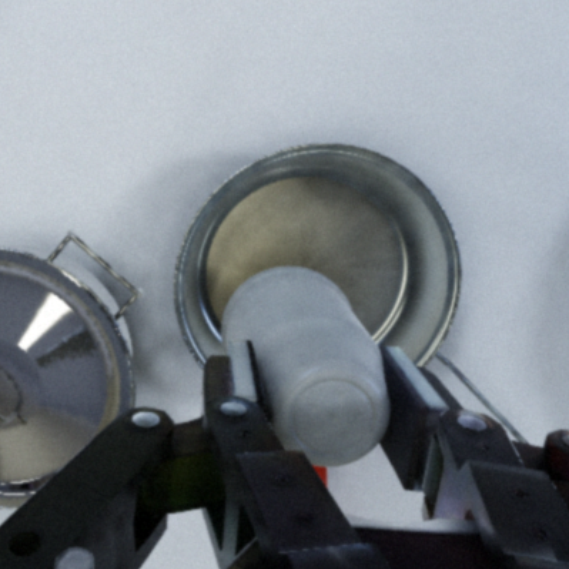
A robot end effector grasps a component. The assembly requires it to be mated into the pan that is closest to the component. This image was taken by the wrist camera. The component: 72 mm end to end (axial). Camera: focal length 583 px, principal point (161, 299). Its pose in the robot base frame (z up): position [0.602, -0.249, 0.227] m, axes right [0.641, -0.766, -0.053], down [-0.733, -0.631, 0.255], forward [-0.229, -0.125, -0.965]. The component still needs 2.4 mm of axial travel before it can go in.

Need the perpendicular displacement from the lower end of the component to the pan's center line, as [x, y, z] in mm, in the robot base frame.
[16.9, 1.3, 0.0]
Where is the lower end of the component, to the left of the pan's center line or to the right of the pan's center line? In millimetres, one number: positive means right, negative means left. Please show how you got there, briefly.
Leading end at (285, 329), pan at (315, 290)
Gap along the axis ≈ 2.4 mm
Pushed straight in, it lands at (284, 327)
Its miss has a component of 28.2 px left
Scale that way ≈ 2.87 px/mm
Offset = 28.2 / 2.87 = 9.8 mm
So: -9.8
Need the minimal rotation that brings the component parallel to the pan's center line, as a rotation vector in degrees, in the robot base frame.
[1, -1, 0]
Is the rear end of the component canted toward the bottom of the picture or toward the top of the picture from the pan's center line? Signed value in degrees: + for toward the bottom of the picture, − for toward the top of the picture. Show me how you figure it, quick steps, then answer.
Leading end at (285, 329)
50 mm back along its center line: (314, 383)
If it were straight, that would be at (314, 385)
The difference has a component of 2.8 px toward the top of the picture
At about 3.46 px/mm, that's 2.8 / 3.46 = 0.8 mm
Its rear end leans asin(0.8 / 50) = 1° that way, so its leading end points toward the bottom of the picture
So: -1
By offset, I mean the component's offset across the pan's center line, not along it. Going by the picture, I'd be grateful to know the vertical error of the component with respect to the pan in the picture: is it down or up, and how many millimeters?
Down, 13.8 mm
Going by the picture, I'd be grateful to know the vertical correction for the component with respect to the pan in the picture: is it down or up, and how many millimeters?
Up, 13.8 mm
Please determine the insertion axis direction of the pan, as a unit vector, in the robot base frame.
[0.00, 0.00, -1.00]
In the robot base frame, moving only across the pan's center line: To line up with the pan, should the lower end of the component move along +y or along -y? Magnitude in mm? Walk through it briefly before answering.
Move right ≈ 9.8 mm, along [0.64, -0.77, 0.00]
Move toward the bottom of the picture ≈ -13.8 mm, along [-0.77, -0.64, 0.00]
y: 9.8 × -0.77 + -13.8 × -0.64 = 1.3 mm
So: +y, 1.3 mm
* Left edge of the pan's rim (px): (180, 288)
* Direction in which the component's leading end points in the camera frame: [0.06, -0.24, 0.97]
